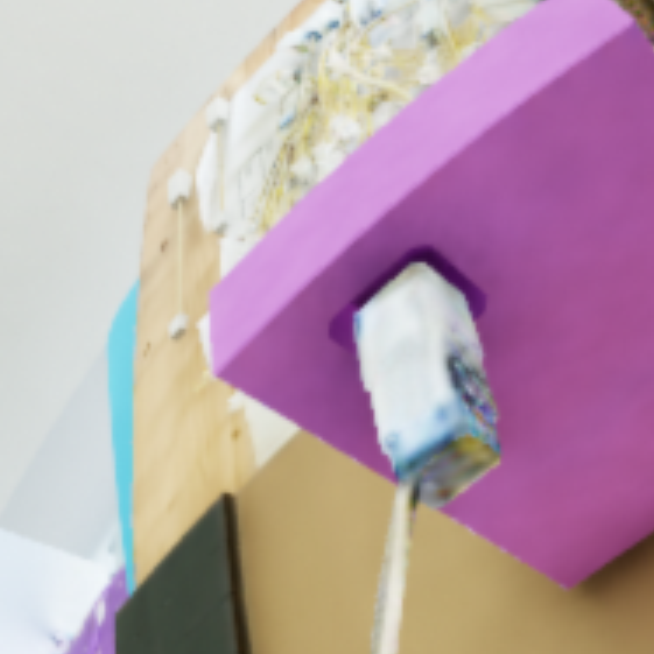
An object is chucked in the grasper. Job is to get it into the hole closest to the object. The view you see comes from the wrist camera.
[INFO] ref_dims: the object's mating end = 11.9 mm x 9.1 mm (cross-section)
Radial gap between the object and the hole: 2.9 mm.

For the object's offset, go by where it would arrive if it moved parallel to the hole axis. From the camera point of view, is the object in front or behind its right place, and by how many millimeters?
In front, 6 mm

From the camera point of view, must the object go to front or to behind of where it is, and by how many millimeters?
To behind, 6 mm
